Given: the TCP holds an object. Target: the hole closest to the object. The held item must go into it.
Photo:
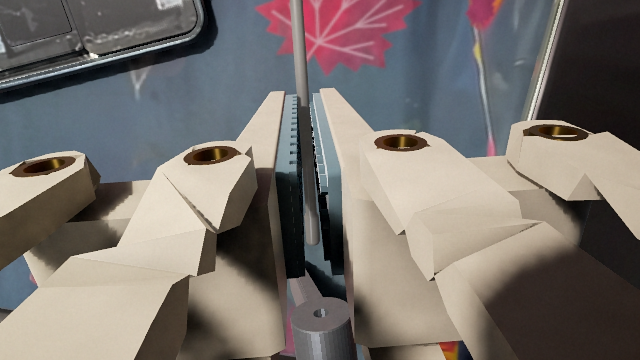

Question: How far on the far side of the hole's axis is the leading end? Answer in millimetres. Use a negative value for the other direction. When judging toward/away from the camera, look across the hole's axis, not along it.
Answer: -0.1
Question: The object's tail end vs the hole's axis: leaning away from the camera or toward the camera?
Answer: toward
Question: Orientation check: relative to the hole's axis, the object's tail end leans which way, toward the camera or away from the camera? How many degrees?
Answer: toward, 5 degrees
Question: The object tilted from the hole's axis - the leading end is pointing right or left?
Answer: left
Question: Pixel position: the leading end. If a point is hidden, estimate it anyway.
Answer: (313, 243)
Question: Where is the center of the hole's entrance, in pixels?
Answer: (321, 313)
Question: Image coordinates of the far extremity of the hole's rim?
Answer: (320, 308)
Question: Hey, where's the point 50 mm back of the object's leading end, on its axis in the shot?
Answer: (301, 73)
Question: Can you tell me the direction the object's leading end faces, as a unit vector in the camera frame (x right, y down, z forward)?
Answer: [0.06, 0.96, 0.28]
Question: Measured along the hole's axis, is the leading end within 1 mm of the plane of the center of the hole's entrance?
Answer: no
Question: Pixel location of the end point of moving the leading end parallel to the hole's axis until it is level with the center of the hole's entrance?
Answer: (322, 312)
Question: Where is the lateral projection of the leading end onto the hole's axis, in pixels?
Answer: (311, 243)
